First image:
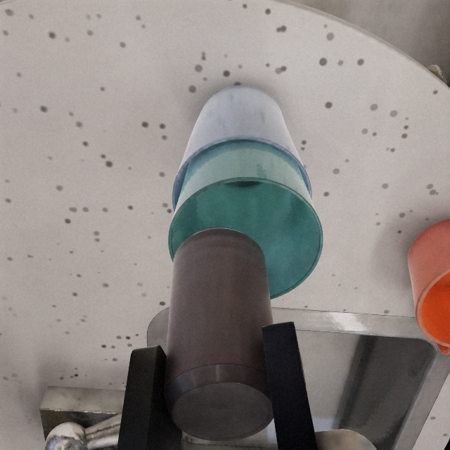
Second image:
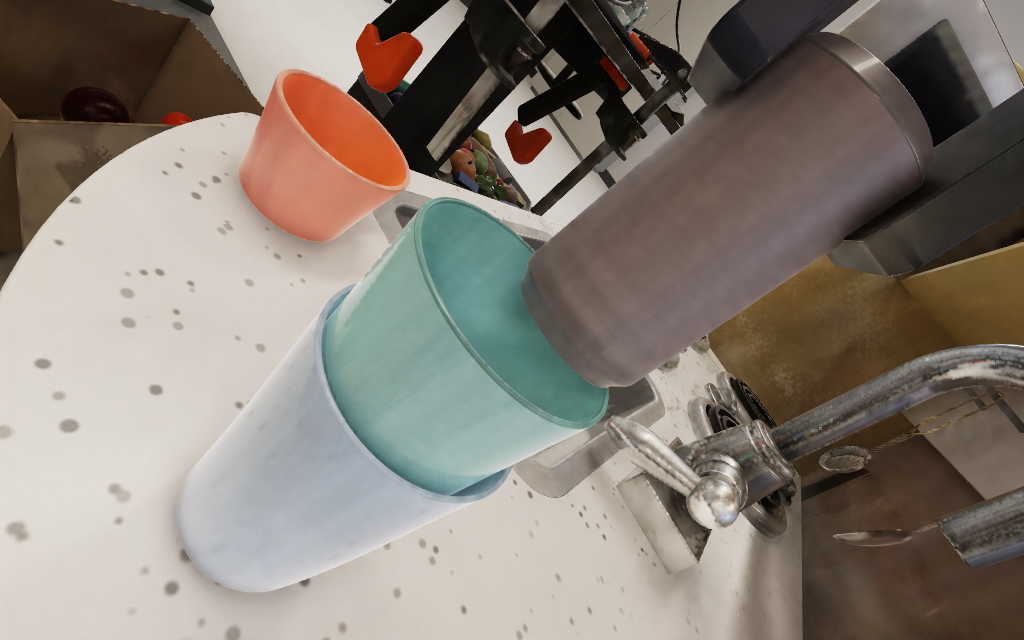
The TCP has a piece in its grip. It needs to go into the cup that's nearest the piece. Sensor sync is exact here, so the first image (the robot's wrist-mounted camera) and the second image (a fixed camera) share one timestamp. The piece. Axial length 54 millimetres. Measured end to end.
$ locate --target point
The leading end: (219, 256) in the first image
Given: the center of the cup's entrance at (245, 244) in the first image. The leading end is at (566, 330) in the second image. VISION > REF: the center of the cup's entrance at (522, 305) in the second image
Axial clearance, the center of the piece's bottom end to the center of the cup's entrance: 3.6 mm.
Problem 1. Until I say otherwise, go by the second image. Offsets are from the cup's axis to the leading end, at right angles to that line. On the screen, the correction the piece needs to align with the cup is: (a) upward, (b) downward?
(a) upward
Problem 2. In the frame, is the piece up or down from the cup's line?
It's down from the line in the frame.
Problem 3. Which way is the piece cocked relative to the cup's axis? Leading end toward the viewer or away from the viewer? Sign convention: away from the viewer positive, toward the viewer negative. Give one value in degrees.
-4
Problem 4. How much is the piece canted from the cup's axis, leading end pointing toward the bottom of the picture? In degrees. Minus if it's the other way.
+1
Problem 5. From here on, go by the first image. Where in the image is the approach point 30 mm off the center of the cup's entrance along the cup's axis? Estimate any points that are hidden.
(247, 312)
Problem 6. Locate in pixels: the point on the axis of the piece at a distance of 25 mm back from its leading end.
(220, 318)
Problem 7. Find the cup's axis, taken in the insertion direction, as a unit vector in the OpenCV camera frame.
[0.01, -0.56, 0.83]
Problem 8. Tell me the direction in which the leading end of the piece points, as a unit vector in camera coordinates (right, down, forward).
[-0.02, -0.62, 0.79]
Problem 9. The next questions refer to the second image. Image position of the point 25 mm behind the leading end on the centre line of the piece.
(688, 237)
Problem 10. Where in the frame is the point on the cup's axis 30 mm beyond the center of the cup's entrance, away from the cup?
(665, 193)
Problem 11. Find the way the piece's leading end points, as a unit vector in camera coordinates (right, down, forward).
[-0.73, 0.59, 0.35]
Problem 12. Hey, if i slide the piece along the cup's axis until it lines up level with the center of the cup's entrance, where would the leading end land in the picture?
(550, 341)
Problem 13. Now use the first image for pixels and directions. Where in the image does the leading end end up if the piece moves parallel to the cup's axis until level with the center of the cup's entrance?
(219, 249)
